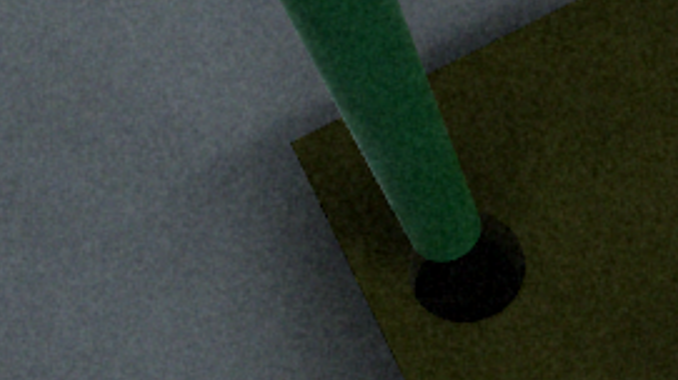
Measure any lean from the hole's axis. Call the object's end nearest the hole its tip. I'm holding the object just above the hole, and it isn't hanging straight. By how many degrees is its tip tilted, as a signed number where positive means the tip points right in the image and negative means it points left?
8°
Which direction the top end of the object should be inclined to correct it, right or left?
It should be inclined to the right.
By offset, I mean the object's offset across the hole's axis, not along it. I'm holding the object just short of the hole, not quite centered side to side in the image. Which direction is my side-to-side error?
Leftward.
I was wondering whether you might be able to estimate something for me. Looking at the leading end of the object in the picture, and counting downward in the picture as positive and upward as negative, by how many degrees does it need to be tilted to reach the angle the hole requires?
-13°
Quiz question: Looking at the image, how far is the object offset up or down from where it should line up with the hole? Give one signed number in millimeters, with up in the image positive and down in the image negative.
+3.5 mm
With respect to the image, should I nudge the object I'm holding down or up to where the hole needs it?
down
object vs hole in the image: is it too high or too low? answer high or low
high
